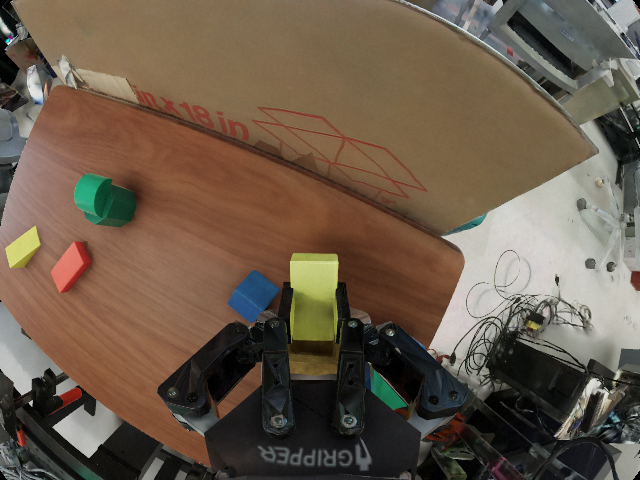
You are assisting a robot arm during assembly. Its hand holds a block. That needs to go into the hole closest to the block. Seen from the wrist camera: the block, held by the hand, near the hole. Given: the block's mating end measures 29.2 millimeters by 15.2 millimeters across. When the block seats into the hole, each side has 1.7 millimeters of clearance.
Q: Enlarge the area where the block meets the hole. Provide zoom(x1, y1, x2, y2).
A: zoom(250, 230, 400, 380)
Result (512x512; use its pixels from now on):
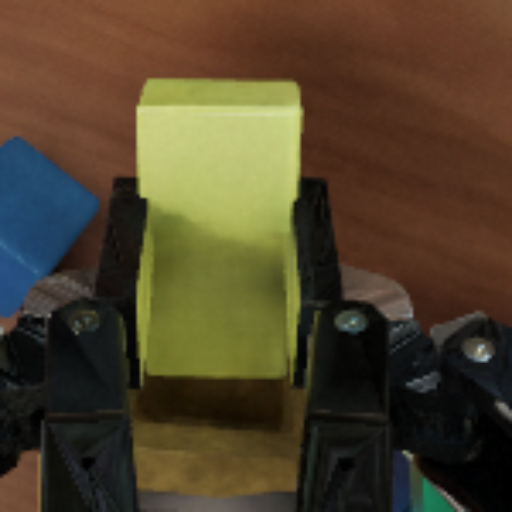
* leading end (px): (217, 358)
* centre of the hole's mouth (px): (214, 398)
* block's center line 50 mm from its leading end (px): (220, 142)
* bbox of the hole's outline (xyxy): [132, 364, 295, 433]
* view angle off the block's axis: 53 degrees
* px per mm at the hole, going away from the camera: 3.1
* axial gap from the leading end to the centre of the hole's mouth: 4.7 mm
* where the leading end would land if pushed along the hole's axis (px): (215, 374)
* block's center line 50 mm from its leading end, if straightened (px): (248, 146)

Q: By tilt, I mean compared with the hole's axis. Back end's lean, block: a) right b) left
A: b

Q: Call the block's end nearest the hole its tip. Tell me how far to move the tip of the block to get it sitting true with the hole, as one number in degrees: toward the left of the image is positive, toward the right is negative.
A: 6°

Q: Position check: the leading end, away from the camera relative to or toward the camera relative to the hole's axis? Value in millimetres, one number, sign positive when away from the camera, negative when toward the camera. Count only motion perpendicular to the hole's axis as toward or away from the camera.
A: +8.0

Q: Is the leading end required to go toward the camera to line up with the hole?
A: yes
